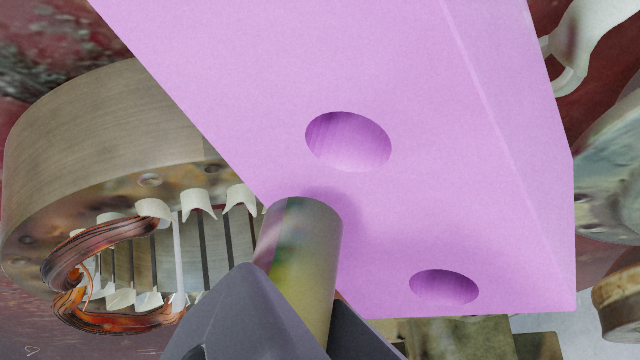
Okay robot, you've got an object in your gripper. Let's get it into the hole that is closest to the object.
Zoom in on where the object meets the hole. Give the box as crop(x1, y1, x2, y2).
crop(110, 10, 460, 360)
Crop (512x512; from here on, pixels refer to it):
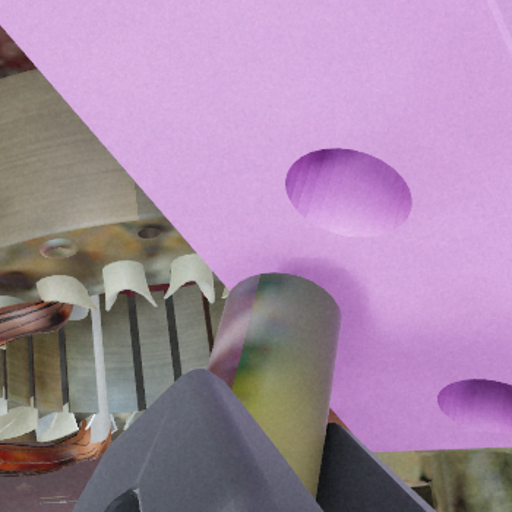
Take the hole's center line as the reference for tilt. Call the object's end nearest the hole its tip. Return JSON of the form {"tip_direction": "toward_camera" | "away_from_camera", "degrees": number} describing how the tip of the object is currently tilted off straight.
{"tip_direction": "away_from_camera", "degrees": 8}
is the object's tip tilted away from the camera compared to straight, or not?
yes
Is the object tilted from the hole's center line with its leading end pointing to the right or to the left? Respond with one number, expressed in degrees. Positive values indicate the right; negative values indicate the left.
-4
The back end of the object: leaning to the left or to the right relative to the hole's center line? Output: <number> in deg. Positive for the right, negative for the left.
+4
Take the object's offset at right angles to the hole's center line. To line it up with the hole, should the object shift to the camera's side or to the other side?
the camera's side
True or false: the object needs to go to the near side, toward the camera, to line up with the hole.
True
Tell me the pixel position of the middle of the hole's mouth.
(347, 195)
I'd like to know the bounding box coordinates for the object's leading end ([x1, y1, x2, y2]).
[225, 271, 342, 351]
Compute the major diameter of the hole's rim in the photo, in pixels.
129 px
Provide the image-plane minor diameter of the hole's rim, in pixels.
85 px
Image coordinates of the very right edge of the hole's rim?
(410, 212)
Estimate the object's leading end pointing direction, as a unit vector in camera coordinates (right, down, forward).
[0.14, -0.69, 0.71]
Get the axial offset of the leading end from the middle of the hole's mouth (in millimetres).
12 mm
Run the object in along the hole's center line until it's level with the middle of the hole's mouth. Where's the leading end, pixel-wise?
(307, 232)
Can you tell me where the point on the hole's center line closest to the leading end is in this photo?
(325, 278)
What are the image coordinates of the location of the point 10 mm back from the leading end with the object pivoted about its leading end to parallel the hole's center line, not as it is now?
(260, 389)
